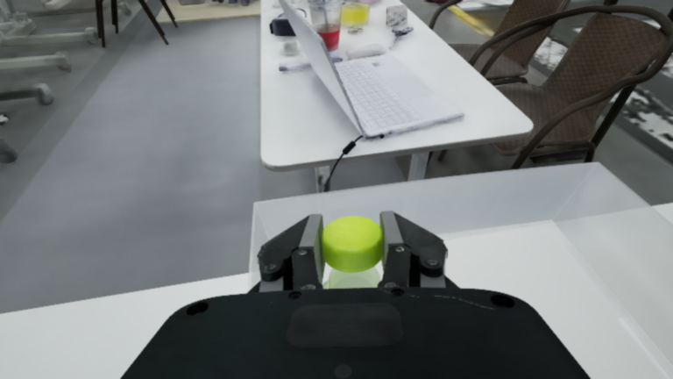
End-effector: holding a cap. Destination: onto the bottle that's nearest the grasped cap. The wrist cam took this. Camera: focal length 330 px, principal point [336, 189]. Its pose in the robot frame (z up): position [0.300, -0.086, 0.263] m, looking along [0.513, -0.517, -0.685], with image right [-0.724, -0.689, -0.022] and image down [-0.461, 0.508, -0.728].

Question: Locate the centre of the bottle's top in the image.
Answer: [354, 279]
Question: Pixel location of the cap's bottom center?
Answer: [352, 251]
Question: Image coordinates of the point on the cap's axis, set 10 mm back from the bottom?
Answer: [351, 235]
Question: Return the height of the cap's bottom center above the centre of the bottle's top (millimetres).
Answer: 7.6 mm
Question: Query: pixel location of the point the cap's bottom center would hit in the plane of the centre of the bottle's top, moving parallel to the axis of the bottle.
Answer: [352, 260]
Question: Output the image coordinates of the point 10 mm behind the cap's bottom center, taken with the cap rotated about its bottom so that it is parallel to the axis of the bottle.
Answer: [353, 239]
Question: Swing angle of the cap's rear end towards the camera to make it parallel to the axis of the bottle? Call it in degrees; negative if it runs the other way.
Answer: 15
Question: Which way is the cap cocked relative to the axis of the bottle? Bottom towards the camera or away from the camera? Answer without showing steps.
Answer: Towards
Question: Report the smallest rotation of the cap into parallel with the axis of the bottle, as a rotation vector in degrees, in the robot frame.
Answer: [-9, -13, 0]
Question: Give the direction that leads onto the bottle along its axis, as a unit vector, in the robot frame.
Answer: [0.00, 0.00, -1.00]
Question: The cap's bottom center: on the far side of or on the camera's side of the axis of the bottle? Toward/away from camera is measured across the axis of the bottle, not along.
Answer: Far side
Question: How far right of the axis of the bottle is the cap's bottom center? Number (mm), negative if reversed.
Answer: -1.3
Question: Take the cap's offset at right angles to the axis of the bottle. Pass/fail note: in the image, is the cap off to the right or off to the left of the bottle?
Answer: Off to the left
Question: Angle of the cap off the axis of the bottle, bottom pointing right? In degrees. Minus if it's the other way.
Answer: 4
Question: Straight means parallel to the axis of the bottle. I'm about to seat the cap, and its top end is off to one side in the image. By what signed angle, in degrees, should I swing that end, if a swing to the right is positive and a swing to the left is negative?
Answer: 4°
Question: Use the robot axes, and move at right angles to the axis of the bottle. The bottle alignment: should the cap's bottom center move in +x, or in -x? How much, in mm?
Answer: -x, 8.2 mm
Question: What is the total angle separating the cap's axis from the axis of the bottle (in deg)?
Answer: 15°
